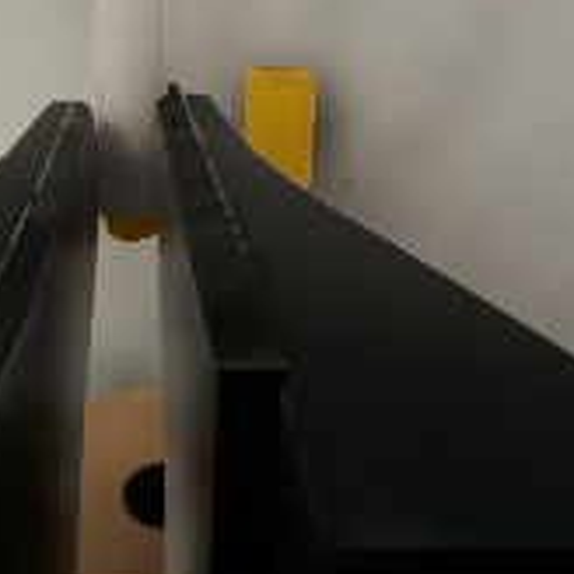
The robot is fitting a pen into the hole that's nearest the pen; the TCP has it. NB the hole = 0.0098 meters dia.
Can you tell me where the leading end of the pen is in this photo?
(132, 229)
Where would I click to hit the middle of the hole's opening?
(162, 494)
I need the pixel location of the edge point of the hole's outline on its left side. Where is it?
(126, 494)
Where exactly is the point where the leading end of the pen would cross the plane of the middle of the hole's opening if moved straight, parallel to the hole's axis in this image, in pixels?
(136, 447)
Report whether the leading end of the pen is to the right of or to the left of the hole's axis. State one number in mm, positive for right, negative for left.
-4
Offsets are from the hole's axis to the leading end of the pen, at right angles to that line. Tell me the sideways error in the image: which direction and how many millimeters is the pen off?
Left, 4 mm
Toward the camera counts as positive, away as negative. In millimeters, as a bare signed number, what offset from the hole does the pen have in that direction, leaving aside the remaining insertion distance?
-8
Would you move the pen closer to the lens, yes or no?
Yes
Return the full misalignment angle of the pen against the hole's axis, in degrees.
2
